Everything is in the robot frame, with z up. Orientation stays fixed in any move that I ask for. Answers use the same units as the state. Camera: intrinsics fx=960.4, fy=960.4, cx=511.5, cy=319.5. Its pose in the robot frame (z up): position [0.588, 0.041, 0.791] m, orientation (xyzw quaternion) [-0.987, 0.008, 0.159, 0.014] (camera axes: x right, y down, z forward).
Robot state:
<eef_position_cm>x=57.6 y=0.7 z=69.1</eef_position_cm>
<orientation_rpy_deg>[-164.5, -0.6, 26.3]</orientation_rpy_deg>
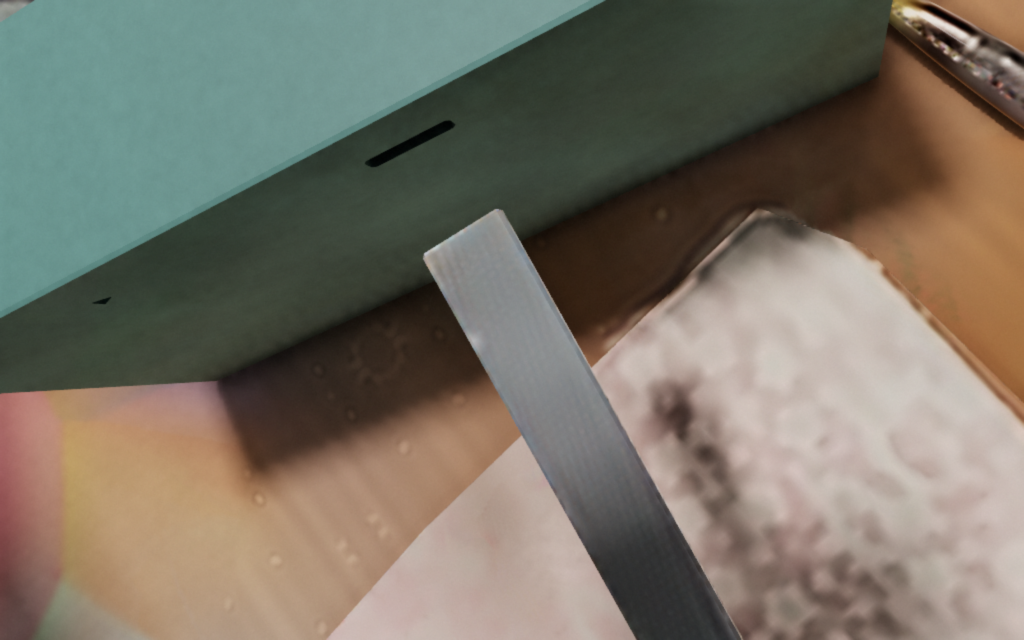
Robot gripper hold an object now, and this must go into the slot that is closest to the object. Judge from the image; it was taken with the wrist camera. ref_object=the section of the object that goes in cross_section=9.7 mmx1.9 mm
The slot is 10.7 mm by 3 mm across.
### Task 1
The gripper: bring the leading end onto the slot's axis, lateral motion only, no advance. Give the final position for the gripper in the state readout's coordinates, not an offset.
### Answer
x=57.4 y=0.6 z=68.8
